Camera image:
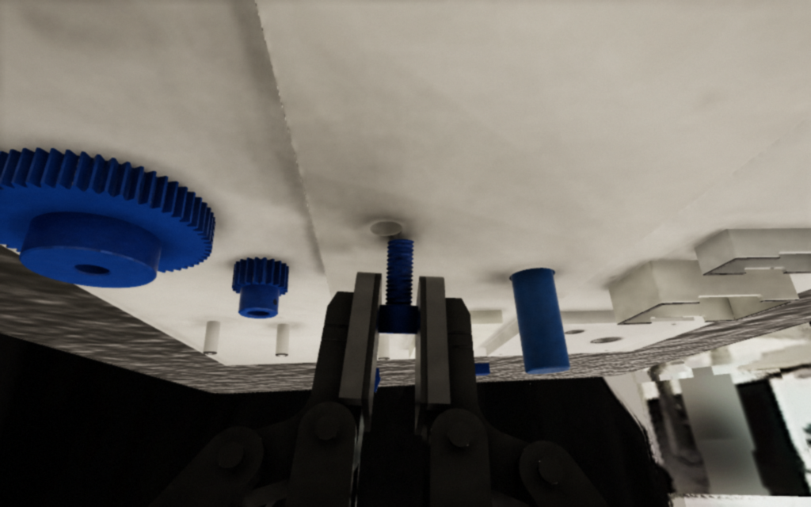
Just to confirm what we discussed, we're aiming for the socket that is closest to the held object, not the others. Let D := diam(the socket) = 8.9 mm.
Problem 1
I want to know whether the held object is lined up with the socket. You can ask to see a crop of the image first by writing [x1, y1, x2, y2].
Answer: [350, 220, 500, 370]
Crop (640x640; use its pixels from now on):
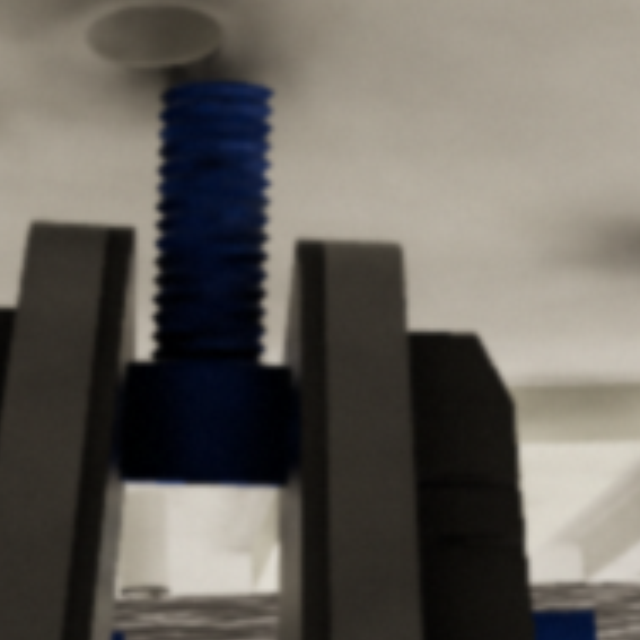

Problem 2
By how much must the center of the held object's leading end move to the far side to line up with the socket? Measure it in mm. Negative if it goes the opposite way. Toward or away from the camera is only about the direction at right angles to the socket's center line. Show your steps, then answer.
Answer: Leading end at x=216, y=91, socket at x=153, y=39
Gap along the axis ≈ 2.2 mm
Pushed straight in, it lands at x=215, y=62
Its miss has a component of 25.7 px to the far side
Scale that way ≈ 6.34 px/mm
Offset = 25.7 / 6.34 = 4.1 mm
=> -4.1

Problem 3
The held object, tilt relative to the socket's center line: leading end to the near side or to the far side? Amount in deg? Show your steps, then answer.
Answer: If it were straight, the held object would be seen about 66° from end-on
It's seen about 79° from end-on
Its tail end leans 79 - 66 = 13° to the far side, so its leading end points to the near side
=> Near side, 13°

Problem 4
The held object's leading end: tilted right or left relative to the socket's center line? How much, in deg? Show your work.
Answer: Leading end at x=216, y=91
20 mm back along its center line: x=207, y=385
If it were straight, that would be at x=230, y=373
The difference has a component of 22.8 px left
At about 15.25 px/mm, that's 22.8 / 15.25 = 1.5 mm
Its tail end leans asin(1.5 / 20) = 4° that way, so its leading end points right
=> Right, 4°

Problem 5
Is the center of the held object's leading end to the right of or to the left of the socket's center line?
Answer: Right

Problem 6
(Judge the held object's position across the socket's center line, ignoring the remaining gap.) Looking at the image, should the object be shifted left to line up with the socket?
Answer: Yes
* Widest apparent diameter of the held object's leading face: 115 px
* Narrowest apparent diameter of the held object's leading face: 23 px
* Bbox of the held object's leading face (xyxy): [159, 79, 274, 102]
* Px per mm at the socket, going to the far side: 6.5
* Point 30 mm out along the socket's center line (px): x=169, y=483
